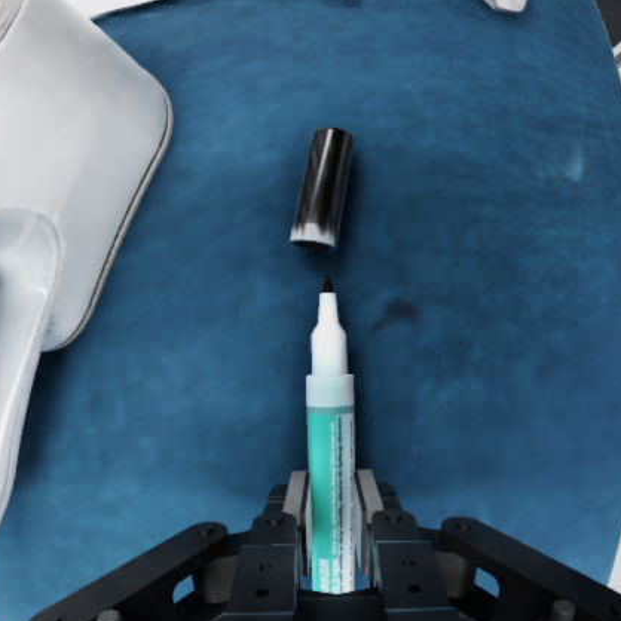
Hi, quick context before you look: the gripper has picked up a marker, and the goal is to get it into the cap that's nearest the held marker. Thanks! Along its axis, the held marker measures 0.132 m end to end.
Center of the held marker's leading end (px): x=327, y=277
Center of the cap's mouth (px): x=312, y=246
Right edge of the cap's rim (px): x=331, y=249
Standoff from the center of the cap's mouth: 10.1 mm
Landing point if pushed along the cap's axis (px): x=332, y=249
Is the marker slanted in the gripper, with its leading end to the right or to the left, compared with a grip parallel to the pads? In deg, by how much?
0°
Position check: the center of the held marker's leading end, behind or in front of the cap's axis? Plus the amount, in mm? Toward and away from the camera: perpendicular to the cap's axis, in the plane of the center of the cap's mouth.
Hard to tell from this view: somewhere between 5.0 mm in front and 6.0 mm behind. A closer look or another angle would help.
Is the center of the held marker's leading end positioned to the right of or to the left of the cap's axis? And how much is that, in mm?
Right, 6.5 mm
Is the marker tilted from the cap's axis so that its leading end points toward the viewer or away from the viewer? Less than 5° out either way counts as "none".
none
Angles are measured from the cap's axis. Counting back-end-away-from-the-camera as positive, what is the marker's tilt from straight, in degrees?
-3 degrees
